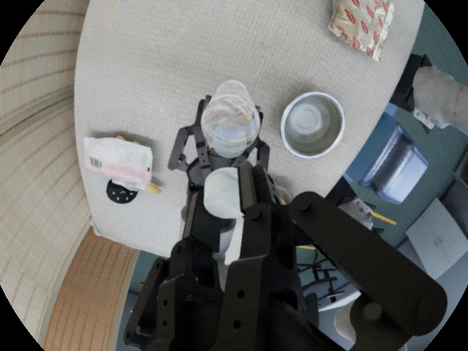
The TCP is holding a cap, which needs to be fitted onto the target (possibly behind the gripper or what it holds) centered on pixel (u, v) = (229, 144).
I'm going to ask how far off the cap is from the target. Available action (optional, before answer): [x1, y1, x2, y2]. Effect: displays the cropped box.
[170, 80, 310, 220]
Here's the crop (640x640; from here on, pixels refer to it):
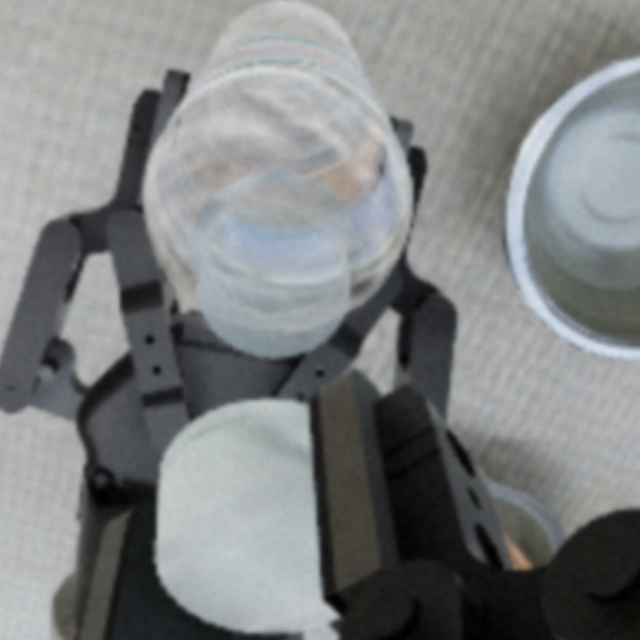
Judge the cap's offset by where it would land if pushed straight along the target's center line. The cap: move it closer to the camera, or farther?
Closer
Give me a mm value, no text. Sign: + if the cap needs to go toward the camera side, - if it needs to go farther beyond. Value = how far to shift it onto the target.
15
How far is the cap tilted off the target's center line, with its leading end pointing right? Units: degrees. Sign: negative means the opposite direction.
-2
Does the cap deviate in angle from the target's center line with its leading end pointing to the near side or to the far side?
Near side
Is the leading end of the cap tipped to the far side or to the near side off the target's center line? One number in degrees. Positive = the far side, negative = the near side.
-4
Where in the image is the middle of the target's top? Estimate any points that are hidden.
(274, 293)
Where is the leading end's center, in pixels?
(267, 484)
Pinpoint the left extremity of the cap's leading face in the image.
(159, 484)
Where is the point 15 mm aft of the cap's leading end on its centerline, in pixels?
(270, 564)
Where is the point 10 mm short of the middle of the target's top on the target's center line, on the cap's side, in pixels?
(273, 321)
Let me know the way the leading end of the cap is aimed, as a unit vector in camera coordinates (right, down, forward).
[-0.05, -0.65, 0.76]
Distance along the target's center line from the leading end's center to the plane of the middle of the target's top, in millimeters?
31 mm
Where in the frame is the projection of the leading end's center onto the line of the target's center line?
(271, 395)
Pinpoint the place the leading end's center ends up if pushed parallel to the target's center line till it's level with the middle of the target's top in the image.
(270, 371)
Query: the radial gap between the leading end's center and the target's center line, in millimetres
15 mm
